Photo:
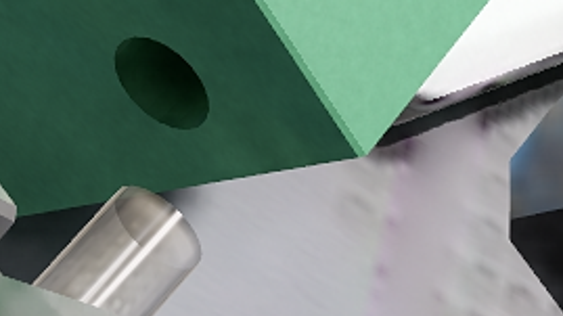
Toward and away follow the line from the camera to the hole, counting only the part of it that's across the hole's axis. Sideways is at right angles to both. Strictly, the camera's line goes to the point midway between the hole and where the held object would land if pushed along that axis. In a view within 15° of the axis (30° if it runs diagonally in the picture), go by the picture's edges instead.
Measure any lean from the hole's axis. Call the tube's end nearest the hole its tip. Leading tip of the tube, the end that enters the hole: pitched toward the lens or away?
Toward the lens

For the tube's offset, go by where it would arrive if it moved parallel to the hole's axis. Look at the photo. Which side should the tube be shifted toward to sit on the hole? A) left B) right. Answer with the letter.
A
